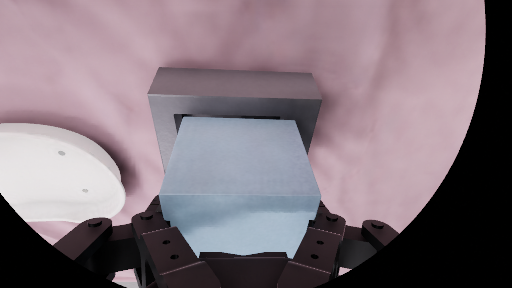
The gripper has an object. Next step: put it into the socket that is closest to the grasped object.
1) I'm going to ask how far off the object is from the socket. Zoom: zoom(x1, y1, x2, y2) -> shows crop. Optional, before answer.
zoom(110, 38, 360, 288)
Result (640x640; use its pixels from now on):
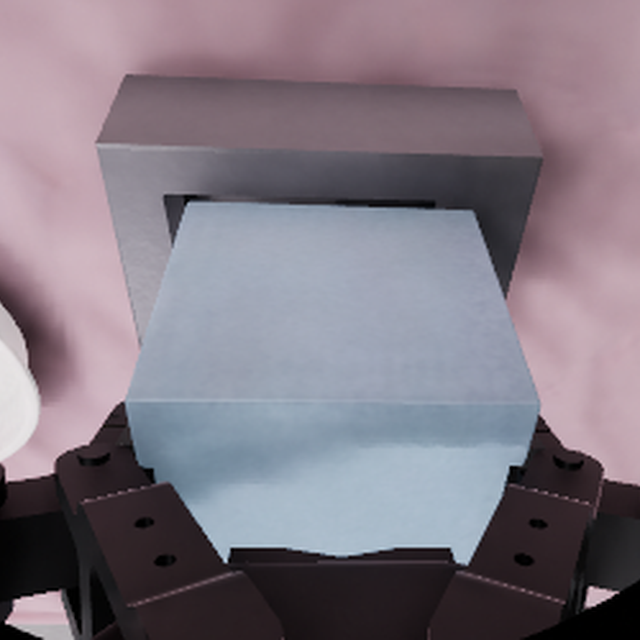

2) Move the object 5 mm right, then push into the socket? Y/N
No. That move goes the wrong way. Swing the object's back end 8 deg to the far side, pivoting on its leading end. Move the object 5 mm left. Then push it straight in.

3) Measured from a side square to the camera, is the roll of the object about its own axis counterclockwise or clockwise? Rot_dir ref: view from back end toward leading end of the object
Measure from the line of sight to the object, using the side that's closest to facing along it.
Clockwise
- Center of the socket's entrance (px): [309, 302]
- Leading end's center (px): [327, 319]
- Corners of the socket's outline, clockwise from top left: [162, 193], [453, 201], [420, 385], [191, 384]
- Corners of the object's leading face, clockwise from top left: [187, 199], [474, 208], [439, 414], [205, 412]
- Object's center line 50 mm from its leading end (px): [329, 461]
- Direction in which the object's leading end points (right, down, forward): [-0.06, -0.56, 0.83]
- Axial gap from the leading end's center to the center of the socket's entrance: 6 mm
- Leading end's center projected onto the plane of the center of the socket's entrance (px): [327, 303]
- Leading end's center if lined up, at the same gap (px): [308, 318]
